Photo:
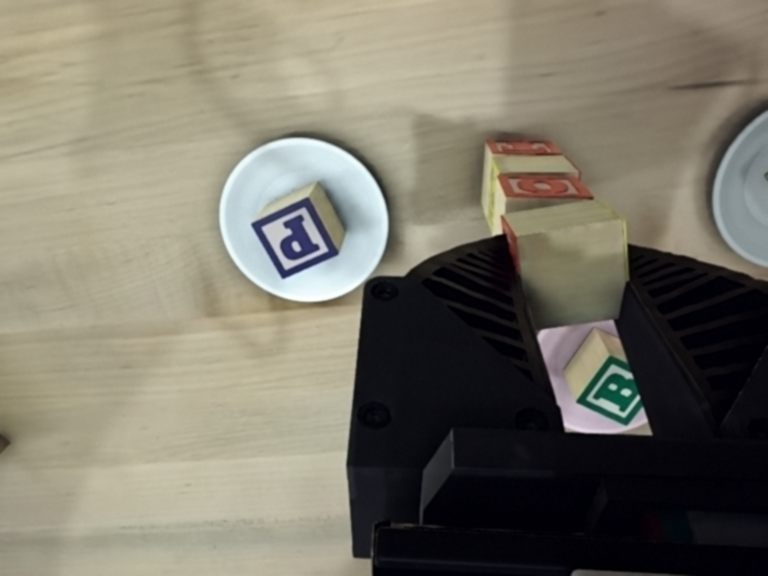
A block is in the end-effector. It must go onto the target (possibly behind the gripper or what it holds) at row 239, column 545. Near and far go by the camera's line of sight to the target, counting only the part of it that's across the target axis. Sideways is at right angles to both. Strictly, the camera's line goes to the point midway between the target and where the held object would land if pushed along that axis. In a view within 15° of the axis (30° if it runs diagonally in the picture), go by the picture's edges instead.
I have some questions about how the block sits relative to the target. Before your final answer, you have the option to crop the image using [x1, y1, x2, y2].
[470, 140, 640, 310]
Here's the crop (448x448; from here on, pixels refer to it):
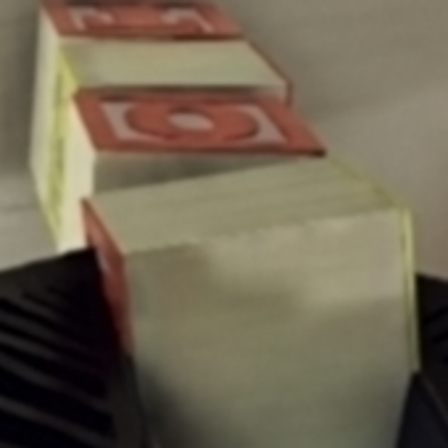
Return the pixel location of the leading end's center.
(216, 291)
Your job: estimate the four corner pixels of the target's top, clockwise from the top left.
(93, 143), (329, 148), (298, 373), (75, 367)
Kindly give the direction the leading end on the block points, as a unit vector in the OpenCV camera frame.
[0.04, -0.31, 0.95]
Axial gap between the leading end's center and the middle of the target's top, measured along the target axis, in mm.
11.8 mm
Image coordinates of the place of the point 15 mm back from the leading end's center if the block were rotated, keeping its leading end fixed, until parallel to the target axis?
(240, 336)
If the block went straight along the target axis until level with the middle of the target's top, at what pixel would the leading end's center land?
(199, 260)
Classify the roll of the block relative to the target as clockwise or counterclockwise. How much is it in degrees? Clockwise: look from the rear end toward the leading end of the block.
10 degrees counterclockwise
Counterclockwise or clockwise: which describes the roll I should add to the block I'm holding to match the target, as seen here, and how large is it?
Clockwise, 10°.
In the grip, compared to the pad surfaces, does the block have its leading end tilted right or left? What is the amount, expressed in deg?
0 degrees
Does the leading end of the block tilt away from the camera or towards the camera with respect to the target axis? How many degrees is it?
4 degrees away
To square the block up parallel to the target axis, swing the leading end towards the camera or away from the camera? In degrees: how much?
4 degrees towards
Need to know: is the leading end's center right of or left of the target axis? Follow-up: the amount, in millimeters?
0.1 mm right
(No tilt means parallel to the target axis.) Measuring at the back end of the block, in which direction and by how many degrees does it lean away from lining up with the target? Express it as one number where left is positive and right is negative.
-3°
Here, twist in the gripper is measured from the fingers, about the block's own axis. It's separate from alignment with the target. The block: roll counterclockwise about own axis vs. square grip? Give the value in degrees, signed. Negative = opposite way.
11
